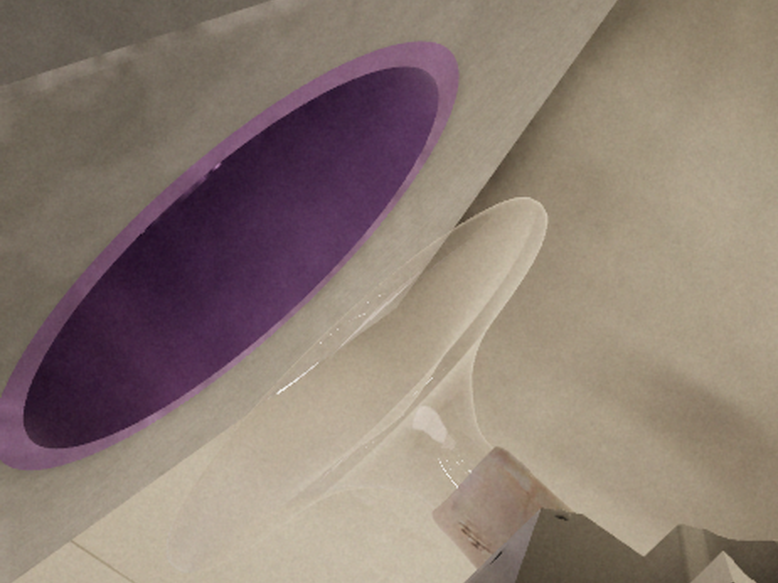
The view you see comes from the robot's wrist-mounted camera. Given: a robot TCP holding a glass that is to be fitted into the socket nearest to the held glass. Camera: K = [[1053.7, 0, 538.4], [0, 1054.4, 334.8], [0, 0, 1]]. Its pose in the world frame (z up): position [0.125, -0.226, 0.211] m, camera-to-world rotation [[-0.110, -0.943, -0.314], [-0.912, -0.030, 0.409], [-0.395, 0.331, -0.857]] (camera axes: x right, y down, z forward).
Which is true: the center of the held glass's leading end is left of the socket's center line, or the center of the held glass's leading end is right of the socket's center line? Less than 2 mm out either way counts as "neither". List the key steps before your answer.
Leading end at (365, 381), socket at (251, 264)
Gap along the axis ≈ 22.7 mm
Pushed straight in, it lands at (251, 265)
Its miss has a component of 0.4 px left
Scale that way ≈ 7.26 px/mm
Offset = 0.4 / 7.26 = 0.1 mm
Final answer: neither

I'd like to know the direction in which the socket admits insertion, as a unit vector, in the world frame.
[0.73, 0.69, 0.00]

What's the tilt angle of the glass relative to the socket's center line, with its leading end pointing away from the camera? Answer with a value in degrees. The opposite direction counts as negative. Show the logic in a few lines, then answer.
If it were straight, the glass would be seen about 82° from end-on
It's seen about 79° from end-on
Its tail end leans 82 - 79 = 3° toward the camera, so its leading end points away from the camera
Final answer: 3

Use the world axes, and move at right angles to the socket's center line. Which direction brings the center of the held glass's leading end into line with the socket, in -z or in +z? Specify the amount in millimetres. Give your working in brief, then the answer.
Move right ≈ 0.1 mm, along [0.53, -0.56, -0.63]
Move away from the camera ≈ -0.2 mm, along [-0.43, 0.46, -0.77]
z: 0.1 × -0.63 + -0.2 × -0.77 = 0.1 mm
Final answer: 0.1 mm +z

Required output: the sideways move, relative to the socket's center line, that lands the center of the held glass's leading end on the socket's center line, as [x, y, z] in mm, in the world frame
[0.1, -0.1, 0.1]

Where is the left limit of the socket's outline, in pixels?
(51, 448)

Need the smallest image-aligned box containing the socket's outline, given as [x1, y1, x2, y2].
[24, 68, 438, 448]

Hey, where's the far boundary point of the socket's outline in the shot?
(294, 307)

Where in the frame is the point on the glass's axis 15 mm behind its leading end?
(442, 457)

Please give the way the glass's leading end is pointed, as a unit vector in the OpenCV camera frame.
[-0.72, -0.69, 0.11]

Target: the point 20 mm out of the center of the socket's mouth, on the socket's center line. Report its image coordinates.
(351, 366)

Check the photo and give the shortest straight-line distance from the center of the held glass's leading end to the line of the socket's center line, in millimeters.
0.2
